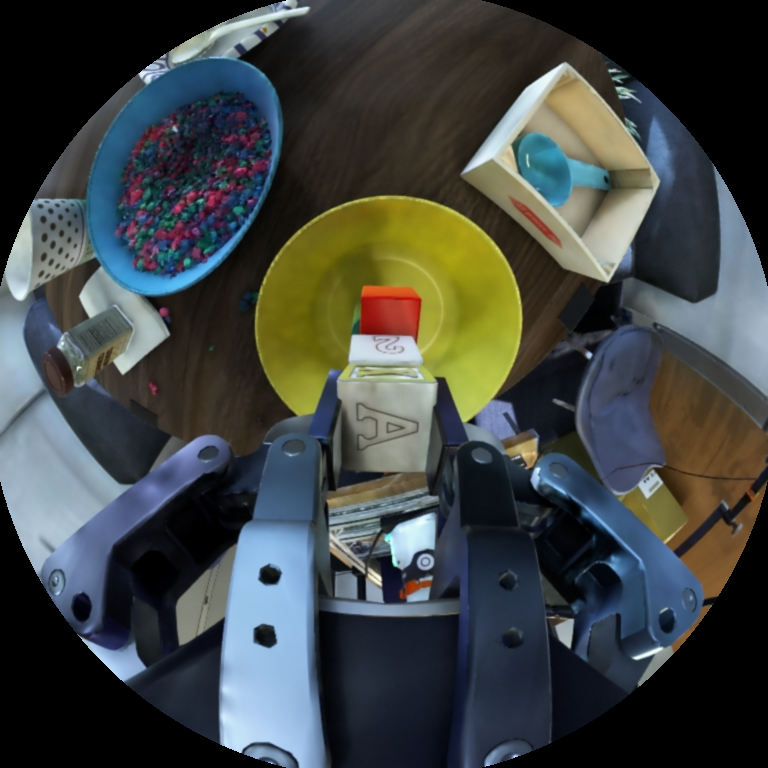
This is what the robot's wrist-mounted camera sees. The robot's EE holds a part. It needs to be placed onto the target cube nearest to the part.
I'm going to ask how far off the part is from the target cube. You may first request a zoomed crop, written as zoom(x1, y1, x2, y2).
zoom(290, 310, 500, 520)
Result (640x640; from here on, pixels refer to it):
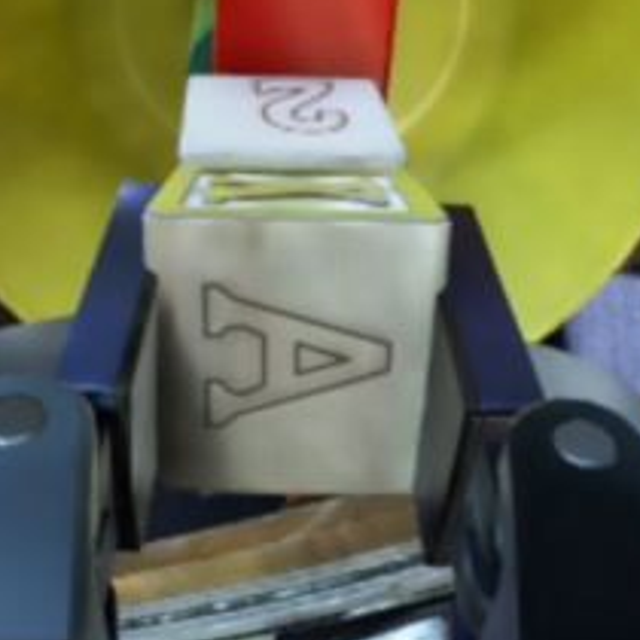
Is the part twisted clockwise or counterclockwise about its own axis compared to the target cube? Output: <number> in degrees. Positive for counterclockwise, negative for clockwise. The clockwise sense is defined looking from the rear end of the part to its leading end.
2
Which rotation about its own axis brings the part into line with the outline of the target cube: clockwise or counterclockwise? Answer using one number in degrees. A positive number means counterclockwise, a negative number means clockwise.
-2
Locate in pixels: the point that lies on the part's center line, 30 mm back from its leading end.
[294, 370]
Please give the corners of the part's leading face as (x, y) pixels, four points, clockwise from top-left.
[178, 164], [406, 167], [394, 383], [183, 381]
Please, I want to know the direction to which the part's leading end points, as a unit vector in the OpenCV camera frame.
[-0.01, -0.24, 0.97]
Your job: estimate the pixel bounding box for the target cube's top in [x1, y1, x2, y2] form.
[176, 152, 410, 335]
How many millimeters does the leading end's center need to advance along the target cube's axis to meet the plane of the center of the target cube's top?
6.2 mm
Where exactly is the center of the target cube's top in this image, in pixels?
[288, 251]
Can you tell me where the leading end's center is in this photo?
[290, 278]
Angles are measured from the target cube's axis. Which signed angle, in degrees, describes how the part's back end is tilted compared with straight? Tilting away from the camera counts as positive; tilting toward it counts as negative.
-17°
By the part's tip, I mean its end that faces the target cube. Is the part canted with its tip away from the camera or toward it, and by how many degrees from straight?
Tip away from the camera, 17°
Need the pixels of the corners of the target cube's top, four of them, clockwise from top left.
[176, 152], [410, 157], [384, 335], [179, 334]
